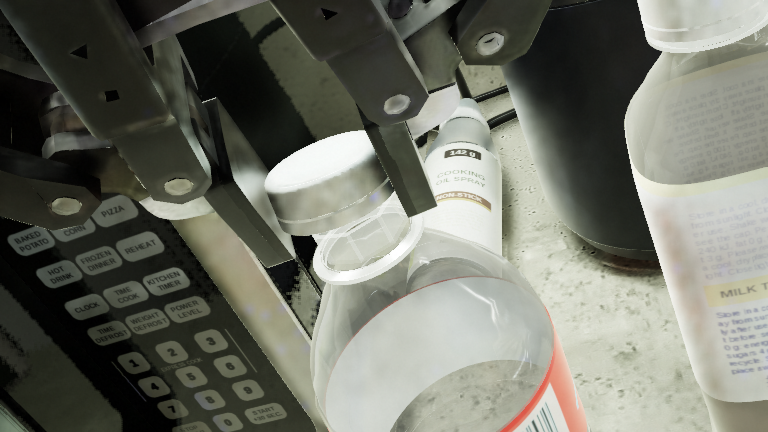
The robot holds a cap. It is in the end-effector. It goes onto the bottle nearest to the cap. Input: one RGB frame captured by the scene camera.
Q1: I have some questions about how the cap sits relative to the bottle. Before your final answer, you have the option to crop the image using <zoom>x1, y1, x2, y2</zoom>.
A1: <zoom>250, 110, 460, 320</zoom>
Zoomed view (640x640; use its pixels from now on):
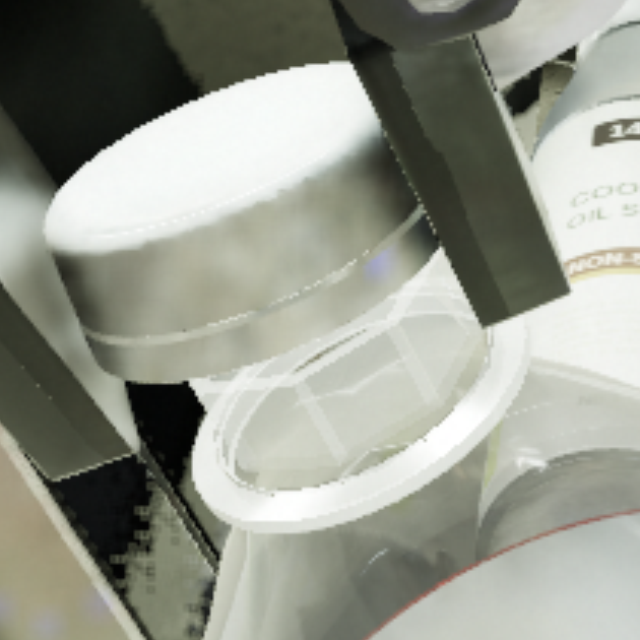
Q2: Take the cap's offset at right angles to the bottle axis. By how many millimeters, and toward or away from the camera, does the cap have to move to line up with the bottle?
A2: 4.6 mm away from the camera.
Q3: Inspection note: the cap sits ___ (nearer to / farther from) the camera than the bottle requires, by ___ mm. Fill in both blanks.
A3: Nearer to, 4.6 mm
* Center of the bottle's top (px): (303, 297)
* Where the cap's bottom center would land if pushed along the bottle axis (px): (301, 332)
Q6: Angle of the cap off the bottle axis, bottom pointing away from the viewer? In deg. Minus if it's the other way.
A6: -7
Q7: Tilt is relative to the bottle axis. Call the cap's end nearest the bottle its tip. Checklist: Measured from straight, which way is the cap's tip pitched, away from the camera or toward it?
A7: The tip is pitched 7° toward the camera.
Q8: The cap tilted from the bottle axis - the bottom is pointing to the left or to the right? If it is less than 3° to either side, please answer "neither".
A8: Left
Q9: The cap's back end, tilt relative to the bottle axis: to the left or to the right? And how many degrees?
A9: 5° right
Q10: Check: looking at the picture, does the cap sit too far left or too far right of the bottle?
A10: Too far left
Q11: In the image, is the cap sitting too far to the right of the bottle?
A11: No
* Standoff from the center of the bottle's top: 4.7 mm
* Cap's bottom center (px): (273, 283)
